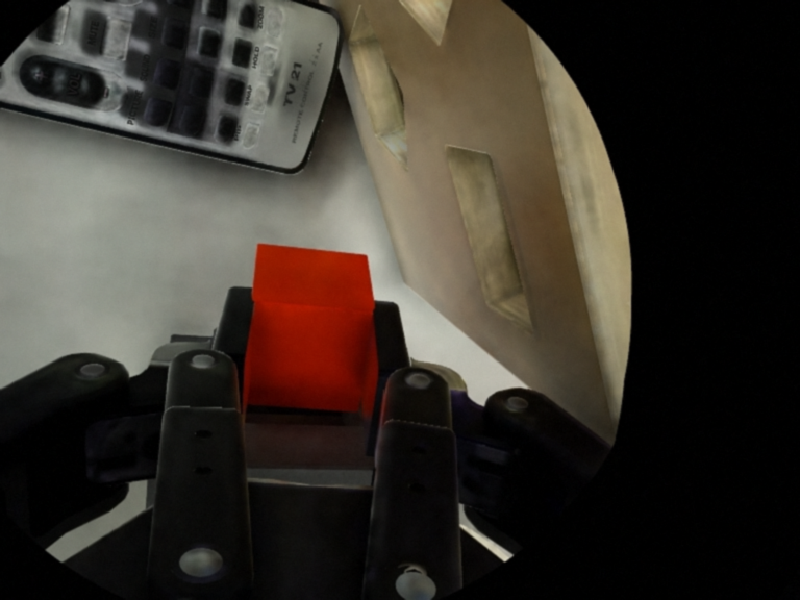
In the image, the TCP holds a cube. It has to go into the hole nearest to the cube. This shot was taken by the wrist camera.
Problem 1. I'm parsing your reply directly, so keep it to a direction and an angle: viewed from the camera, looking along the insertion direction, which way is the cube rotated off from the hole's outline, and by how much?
clockwise 4°
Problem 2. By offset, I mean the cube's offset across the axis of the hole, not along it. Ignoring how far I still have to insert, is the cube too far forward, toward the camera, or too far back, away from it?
It's too far forward.
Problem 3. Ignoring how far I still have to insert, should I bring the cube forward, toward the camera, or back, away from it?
I should bring it back.
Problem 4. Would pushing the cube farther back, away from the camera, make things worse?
No
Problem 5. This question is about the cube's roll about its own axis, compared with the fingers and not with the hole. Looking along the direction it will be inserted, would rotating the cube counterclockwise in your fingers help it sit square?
No
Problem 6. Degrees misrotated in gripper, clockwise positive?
-2°
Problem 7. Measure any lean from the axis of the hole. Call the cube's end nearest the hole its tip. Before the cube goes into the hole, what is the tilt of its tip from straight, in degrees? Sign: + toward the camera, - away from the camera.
-17°
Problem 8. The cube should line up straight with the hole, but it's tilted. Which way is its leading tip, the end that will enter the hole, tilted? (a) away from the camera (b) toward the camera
a
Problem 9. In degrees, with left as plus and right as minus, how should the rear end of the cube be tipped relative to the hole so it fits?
+2°
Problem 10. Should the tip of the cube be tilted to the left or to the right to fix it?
The tip should be tilted to the right.
